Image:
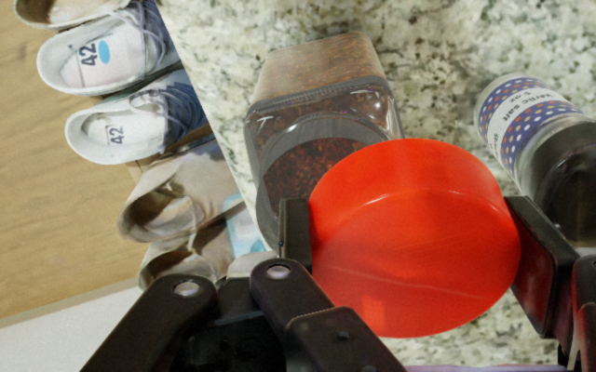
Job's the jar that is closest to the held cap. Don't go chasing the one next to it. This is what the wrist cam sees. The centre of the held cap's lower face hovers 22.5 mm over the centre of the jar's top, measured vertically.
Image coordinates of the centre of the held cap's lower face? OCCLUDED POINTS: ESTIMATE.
(401, 218)
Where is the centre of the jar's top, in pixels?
(331, 209)
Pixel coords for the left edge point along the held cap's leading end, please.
(304, 232)
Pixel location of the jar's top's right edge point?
(409, 198)
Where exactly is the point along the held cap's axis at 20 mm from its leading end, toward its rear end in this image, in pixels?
(412, 269)
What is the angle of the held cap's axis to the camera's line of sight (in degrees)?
42 degrees
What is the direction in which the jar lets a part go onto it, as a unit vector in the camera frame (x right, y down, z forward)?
[0.03, -0.42, 0.91]
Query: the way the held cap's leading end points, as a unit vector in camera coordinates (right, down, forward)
[-0.01, -0.62, 0.79]
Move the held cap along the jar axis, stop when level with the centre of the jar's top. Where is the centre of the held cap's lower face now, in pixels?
(392, 185)
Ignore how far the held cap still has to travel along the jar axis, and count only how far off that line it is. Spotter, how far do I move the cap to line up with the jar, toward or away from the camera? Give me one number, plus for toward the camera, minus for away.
-5.4 mm
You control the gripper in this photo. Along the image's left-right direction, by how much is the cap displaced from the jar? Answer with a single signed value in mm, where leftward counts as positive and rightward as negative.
-20.4 mm
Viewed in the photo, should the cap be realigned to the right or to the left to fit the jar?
Left
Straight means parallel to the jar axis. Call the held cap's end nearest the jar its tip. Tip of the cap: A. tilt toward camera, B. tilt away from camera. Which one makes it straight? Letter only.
B
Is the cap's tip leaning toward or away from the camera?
It's leaning toward the camera.
